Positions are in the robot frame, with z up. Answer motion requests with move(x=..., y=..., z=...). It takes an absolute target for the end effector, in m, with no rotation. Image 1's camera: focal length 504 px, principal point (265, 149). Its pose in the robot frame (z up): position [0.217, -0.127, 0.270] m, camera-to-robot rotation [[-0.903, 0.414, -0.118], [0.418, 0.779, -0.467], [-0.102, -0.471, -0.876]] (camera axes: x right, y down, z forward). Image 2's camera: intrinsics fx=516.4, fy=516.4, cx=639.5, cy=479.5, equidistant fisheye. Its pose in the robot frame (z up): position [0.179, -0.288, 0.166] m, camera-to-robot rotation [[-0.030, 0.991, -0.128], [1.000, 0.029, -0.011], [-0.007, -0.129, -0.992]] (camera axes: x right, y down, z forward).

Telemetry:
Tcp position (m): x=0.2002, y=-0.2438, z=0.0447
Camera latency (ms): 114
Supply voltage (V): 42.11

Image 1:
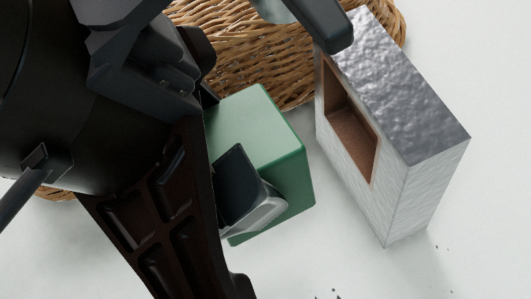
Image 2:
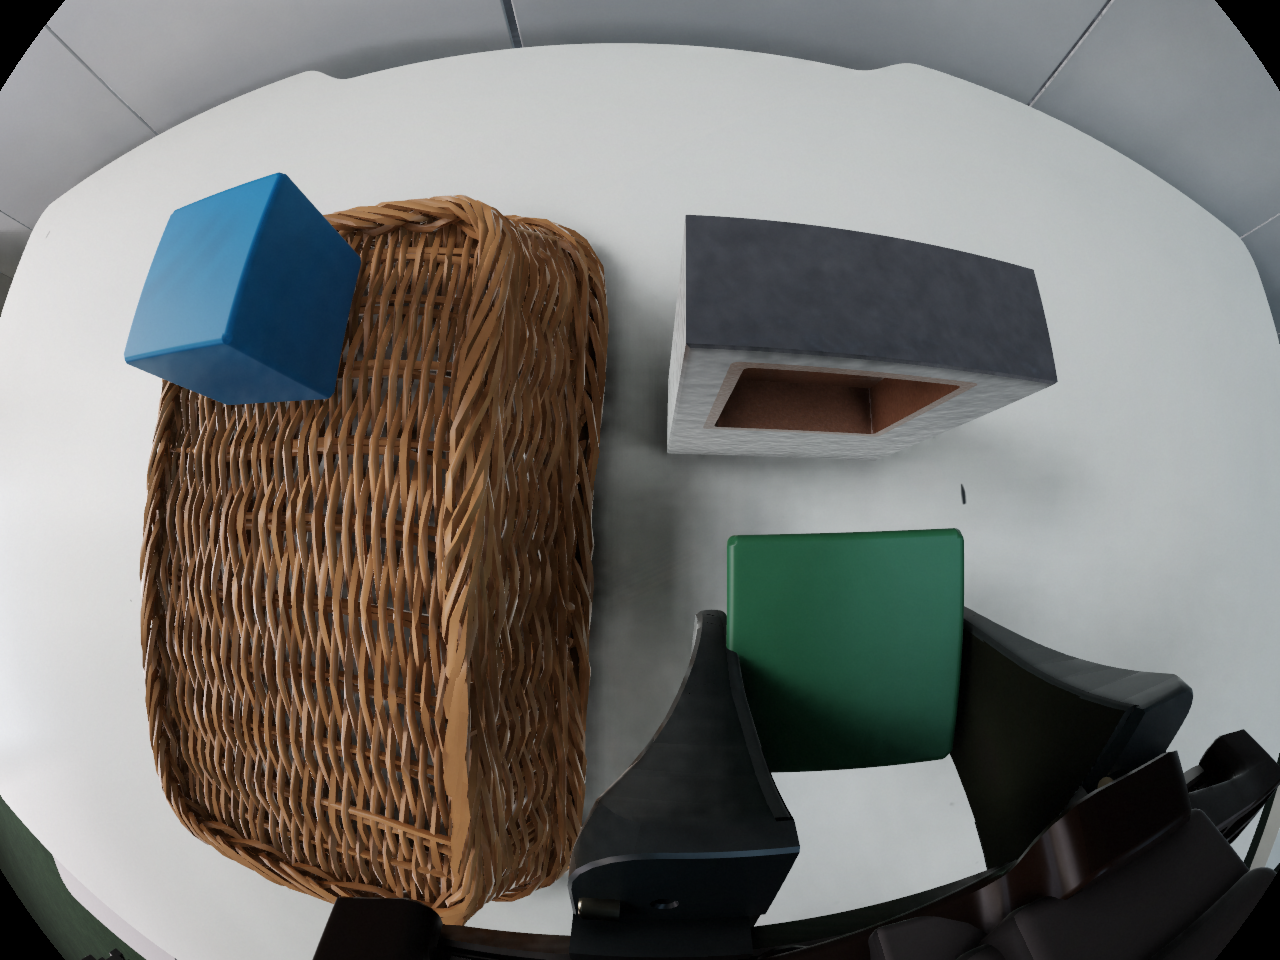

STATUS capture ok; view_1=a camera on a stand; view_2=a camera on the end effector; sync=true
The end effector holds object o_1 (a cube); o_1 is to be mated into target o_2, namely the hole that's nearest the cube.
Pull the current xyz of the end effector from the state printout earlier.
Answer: x=0.2002, y=-0.2438, z=0.0447

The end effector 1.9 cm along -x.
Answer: move(x=0.1812, y=-0.2438, z=0.0447)
